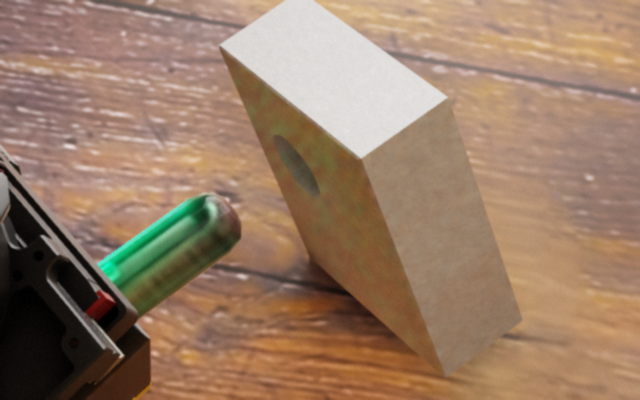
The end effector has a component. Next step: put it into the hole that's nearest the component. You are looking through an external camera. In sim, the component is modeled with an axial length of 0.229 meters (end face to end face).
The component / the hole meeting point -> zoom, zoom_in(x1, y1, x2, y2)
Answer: zoom_in(80, 20, 370, 310)
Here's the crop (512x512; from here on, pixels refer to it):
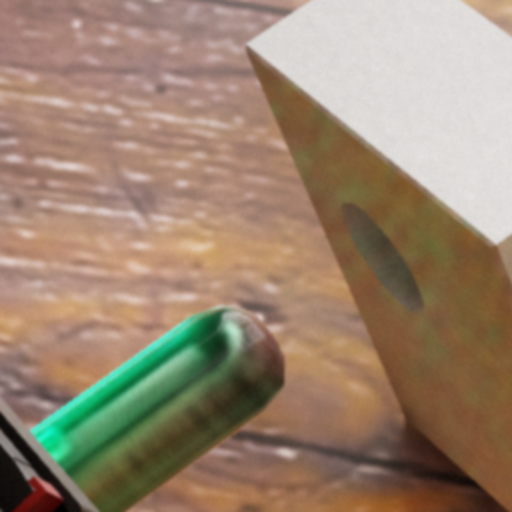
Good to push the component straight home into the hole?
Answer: Yes. It's lined up and straight, so slide it straight in.
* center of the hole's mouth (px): [382, 258]
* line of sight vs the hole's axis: 76.1°
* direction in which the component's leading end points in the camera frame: [0.78, -0.57, 0.26]
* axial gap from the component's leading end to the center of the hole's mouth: 21.8 mm
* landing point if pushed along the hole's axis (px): [380, 256]
